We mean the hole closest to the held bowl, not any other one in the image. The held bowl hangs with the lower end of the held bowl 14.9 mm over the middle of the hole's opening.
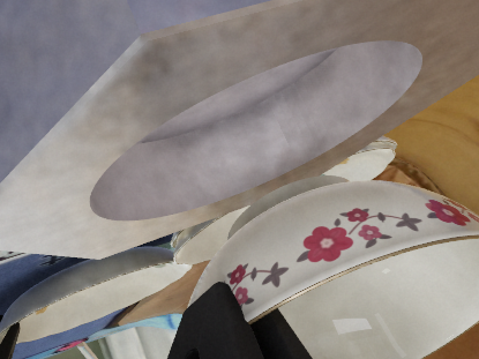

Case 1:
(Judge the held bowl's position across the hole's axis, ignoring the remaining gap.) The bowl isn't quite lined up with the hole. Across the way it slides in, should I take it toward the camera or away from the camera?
toward

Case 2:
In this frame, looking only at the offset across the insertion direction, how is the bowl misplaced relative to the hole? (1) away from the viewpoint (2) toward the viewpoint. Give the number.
1

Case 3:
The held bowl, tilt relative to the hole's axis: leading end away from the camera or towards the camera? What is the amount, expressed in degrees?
away, 18°

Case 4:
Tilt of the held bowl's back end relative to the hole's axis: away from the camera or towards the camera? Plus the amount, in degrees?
towards, 18°

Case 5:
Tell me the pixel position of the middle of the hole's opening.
[257, 143]

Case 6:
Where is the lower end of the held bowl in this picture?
[292, 219]

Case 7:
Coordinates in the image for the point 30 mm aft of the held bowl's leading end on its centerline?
[339, 315]

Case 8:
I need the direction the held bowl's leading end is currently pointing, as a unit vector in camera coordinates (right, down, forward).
[-0.33, -0.77, 0.54]

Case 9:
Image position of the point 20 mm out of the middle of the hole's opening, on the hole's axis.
[293, 220]

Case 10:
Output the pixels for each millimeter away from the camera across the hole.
1.2

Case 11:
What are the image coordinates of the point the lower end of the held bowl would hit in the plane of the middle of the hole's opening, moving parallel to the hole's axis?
[270, 171]

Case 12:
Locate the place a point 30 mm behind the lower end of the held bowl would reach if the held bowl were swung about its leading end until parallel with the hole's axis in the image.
[340, 322]
